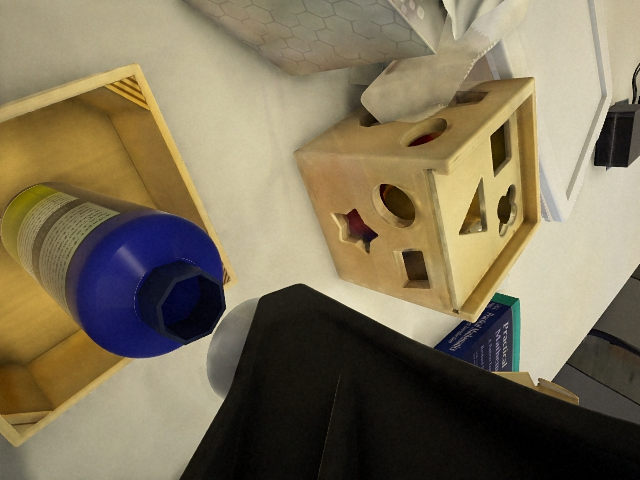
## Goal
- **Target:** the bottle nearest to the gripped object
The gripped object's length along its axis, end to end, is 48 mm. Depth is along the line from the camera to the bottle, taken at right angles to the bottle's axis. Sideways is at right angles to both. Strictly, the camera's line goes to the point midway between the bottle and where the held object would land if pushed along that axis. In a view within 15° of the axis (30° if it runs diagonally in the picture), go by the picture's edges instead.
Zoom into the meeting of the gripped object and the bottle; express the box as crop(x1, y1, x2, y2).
crop(90, 210, 320, 440)
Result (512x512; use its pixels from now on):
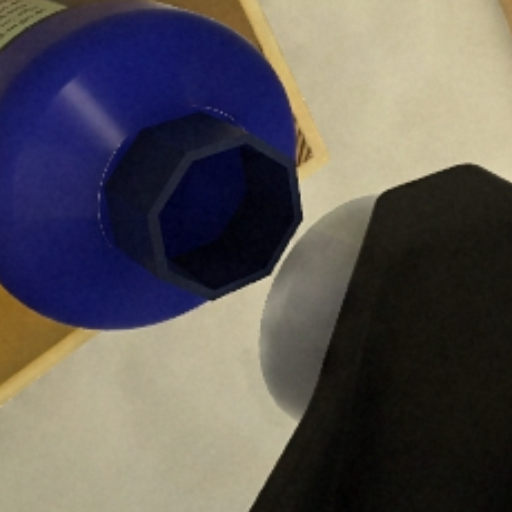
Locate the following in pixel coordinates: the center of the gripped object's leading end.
(361, 310)
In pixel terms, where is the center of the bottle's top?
(230, 217)
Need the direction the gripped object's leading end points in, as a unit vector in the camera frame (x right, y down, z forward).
[-0.72, -0.11, 0.68]
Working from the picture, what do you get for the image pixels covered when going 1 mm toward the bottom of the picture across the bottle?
7.6
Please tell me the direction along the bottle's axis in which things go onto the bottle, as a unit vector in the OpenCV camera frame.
[-0.70, -0.18, 0.69]
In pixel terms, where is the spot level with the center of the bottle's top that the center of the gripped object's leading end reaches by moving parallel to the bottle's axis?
(254, 246)
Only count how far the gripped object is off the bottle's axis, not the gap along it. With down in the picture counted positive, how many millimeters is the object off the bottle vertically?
2 mm
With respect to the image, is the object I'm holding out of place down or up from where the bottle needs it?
down
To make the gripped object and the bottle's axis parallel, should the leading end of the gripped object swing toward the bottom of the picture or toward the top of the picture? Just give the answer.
Up
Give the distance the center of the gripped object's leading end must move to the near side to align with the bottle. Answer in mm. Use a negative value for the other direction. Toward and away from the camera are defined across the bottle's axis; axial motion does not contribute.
6
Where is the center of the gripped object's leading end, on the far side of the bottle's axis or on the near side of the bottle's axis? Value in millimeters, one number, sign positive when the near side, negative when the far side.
-6
